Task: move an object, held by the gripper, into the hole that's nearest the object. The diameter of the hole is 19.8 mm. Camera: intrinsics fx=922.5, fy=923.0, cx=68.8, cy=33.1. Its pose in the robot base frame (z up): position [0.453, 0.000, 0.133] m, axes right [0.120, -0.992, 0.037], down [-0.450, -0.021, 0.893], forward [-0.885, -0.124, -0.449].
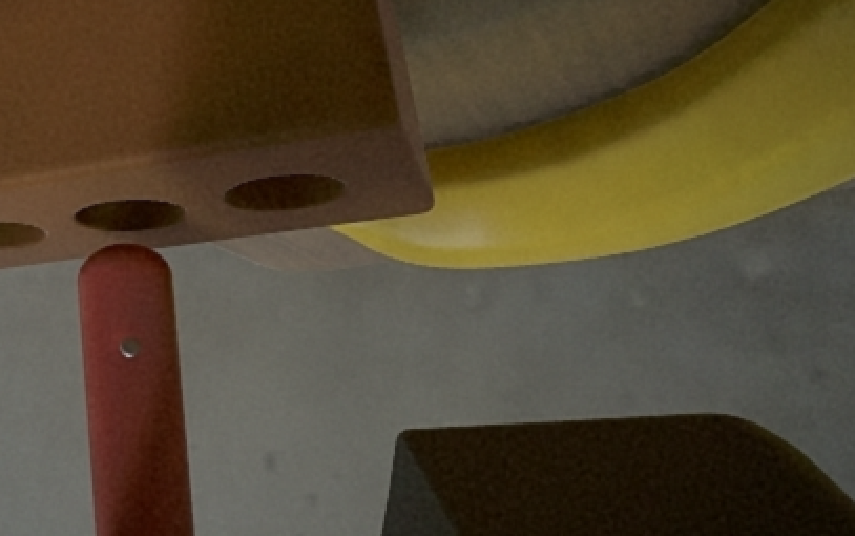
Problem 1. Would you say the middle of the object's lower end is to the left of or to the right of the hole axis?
left
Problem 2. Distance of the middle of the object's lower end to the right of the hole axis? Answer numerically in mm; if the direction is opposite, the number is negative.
-1.8
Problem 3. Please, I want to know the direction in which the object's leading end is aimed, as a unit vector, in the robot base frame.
[-0.03, 0.01, -1.00]
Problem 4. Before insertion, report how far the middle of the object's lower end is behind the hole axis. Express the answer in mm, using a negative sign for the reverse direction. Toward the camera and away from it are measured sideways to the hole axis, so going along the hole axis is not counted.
1.6
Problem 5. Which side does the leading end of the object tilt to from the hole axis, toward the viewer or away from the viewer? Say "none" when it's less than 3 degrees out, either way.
none
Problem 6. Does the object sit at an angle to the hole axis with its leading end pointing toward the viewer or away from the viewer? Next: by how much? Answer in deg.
away, 1 degree
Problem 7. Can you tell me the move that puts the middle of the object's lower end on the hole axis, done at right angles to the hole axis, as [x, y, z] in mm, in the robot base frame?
[1.9, -1.4, 0.0]
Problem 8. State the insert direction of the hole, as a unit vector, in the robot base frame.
[0.00, 0.00, -1.00]
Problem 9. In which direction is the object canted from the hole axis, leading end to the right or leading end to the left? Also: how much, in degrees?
left, 1 degree
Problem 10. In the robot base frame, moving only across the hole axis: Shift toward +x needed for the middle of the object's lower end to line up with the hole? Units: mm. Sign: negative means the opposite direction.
1.9
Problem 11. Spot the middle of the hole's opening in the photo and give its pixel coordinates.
x=130, y=215
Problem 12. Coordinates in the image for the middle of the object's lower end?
x=122, y=246
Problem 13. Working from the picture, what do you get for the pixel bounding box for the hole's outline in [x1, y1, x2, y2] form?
[74, 199, 185, 230]
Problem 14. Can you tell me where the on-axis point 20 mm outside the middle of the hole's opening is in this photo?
x=137, y=331
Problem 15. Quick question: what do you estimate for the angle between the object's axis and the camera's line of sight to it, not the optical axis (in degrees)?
75 degrees
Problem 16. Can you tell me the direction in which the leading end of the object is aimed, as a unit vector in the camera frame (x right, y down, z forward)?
[-0.05, -0.88, 0.47]
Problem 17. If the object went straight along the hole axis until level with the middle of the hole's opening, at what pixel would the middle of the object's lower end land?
x=120, y=218
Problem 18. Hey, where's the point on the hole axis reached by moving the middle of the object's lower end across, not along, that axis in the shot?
x=131, y=244
